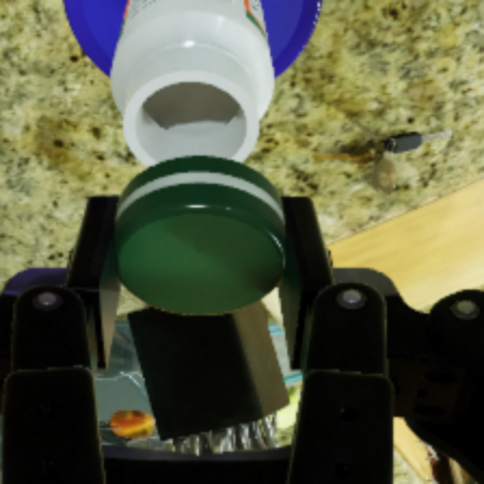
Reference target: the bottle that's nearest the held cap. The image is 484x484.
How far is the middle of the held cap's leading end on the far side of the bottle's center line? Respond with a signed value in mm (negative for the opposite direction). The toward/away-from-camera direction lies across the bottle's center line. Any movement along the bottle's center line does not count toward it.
-1
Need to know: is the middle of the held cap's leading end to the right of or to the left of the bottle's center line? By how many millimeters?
3 mm right
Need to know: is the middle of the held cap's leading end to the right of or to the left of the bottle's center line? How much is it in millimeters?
3 mm right
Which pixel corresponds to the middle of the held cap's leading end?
(200, 217)
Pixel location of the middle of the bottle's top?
(191, 128)
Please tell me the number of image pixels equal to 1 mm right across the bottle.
3.6
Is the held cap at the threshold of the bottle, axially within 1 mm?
no
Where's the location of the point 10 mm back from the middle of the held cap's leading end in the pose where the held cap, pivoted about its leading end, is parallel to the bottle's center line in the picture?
(200, 249)
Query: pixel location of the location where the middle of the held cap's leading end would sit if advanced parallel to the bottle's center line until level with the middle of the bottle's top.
(200, 126)
